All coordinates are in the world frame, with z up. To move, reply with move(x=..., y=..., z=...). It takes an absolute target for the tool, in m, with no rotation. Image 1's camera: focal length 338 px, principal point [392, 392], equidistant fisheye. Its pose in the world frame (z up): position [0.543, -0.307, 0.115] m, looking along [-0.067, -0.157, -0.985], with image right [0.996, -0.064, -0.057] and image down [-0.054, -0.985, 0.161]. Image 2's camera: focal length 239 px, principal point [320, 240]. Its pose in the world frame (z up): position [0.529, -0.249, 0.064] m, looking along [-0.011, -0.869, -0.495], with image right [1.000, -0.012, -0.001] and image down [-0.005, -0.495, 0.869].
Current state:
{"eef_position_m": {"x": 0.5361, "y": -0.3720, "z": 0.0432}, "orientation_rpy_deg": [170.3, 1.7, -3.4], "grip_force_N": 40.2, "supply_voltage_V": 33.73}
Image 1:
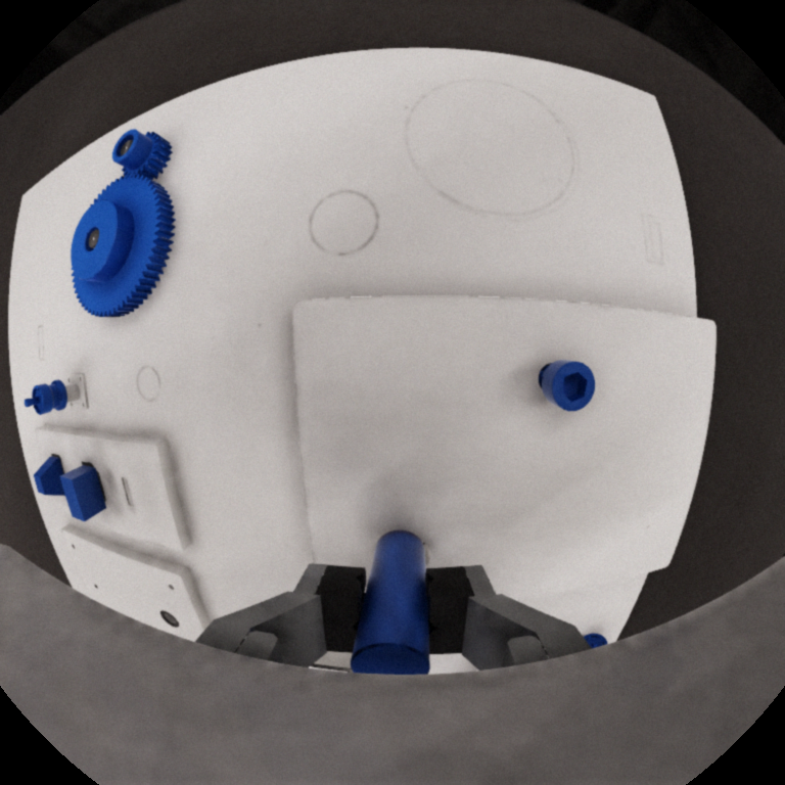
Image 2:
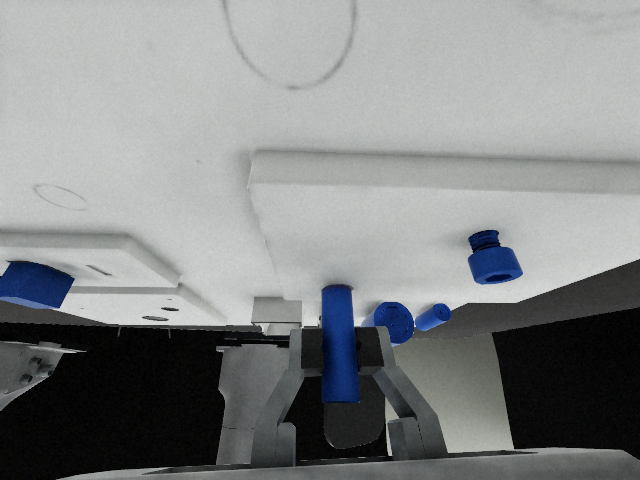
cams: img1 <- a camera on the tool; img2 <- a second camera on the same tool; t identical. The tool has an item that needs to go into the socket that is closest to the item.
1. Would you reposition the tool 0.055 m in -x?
move(x=0.4811, y=-0.3720, z=0.0432)
